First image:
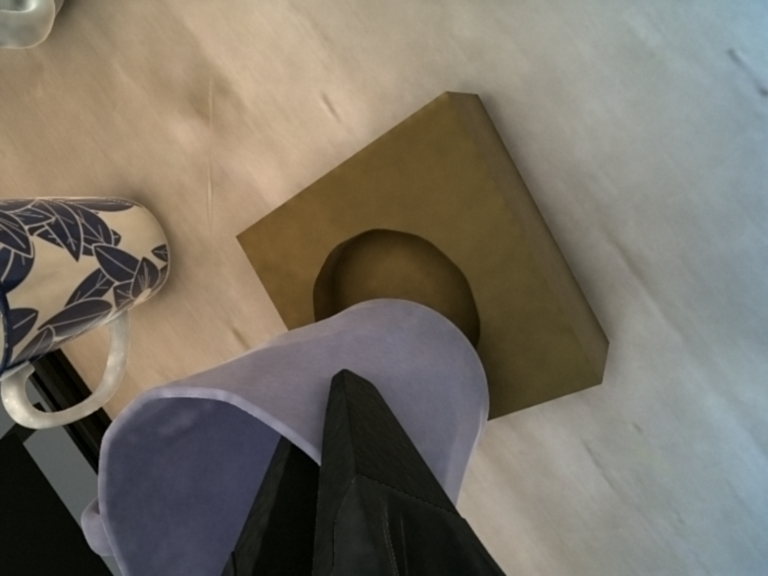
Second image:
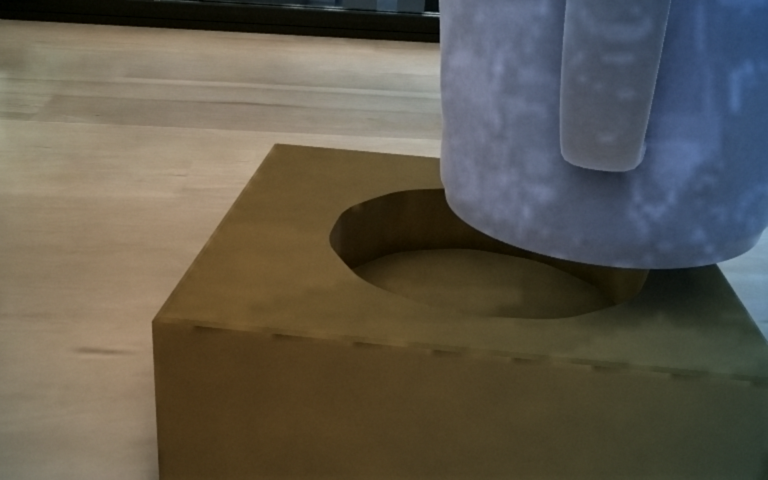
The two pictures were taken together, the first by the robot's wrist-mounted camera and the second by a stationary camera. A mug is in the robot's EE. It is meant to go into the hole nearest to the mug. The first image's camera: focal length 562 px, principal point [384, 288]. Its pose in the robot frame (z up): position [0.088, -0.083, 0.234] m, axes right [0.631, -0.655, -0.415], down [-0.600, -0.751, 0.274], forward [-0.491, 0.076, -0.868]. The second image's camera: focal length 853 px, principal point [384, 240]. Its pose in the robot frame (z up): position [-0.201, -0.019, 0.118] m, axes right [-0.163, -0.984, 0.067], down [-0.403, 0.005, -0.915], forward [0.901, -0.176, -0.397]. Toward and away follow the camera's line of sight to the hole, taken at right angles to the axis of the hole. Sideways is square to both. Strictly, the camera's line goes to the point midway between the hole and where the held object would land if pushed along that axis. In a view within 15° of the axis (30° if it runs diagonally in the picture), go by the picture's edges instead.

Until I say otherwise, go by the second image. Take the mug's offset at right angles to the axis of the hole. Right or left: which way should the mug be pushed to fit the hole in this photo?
It should be pushed to the left.
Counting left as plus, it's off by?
-23.1 mm
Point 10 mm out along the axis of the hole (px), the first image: [380, 327]
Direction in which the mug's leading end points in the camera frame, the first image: [0.43, -0.25, 0.87]
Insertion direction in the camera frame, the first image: [0.41, -0.27, 0.87]
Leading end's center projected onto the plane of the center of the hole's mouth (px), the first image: [414, 370]
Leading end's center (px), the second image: [598, 203]
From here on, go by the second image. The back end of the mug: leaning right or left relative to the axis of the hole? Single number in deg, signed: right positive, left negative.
-1
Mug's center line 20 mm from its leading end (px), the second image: [611, 115]
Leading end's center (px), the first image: [401, 383]
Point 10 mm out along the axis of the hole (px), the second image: [492, 202]
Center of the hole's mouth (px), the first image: [390, 318]
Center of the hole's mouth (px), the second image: [487, 242]
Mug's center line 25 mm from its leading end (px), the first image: [373, 412]
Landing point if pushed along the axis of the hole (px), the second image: [588, 255]
